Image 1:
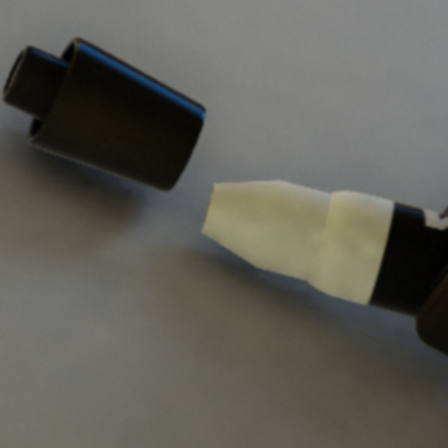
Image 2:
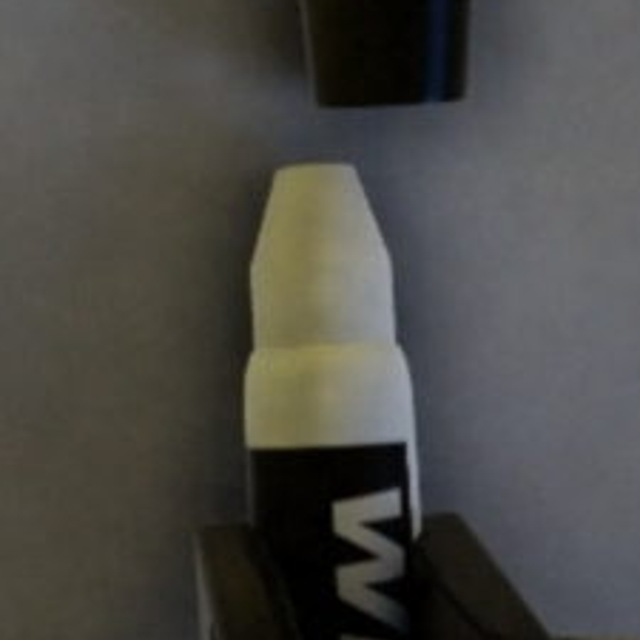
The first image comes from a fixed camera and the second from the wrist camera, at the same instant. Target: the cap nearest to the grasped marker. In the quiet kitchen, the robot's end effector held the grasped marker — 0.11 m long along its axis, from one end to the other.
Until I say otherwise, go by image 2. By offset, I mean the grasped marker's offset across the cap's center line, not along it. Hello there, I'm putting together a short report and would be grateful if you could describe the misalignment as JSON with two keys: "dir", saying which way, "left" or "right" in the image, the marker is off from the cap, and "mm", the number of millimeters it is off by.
{"dir": "left", "mm": 7.8}
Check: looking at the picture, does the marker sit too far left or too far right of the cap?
Too far left
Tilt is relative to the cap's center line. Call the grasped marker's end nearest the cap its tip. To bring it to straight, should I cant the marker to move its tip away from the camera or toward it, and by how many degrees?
Tip toward the camera, 12°
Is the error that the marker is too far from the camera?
Yes
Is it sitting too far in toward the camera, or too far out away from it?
Too far out away from it
